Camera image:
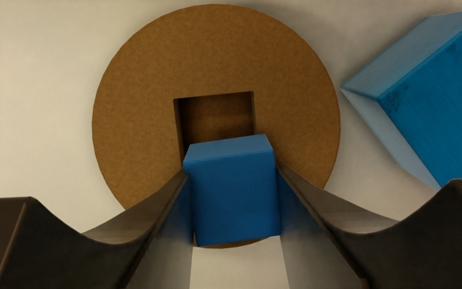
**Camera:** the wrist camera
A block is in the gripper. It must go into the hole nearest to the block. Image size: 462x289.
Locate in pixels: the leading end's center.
[232, 175]

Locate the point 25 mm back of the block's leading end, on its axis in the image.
[234, 196]

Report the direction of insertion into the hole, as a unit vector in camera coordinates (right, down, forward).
[-0.03, -0.22, 0.97]

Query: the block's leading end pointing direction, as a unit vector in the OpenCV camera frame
[-0.01, -0.21, 0.98]

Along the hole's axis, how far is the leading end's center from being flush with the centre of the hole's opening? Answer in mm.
Unclear when looking along the axis: about 0 to 13 mm. A side view would help.

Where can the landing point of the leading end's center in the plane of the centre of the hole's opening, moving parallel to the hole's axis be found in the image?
[232, 174]

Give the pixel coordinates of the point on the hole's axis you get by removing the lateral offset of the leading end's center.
[217, 134]

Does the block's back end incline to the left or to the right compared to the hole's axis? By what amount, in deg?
left, 0.7°

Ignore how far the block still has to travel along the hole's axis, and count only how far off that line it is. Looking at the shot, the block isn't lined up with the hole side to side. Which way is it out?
Right

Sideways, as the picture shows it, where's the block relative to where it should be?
Too far right

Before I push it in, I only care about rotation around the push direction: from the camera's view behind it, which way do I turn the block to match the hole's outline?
Clockwise

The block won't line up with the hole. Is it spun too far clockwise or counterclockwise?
It's spun 2.7° too far counterclockwise.

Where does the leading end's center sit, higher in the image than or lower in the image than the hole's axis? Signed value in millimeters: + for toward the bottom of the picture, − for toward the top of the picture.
16

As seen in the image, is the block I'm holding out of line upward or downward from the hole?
downward

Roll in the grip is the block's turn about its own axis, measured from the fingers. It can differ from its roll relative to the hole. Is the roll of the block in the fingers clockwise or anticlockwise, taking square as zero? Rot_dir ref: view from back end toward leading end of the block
anticlockwise
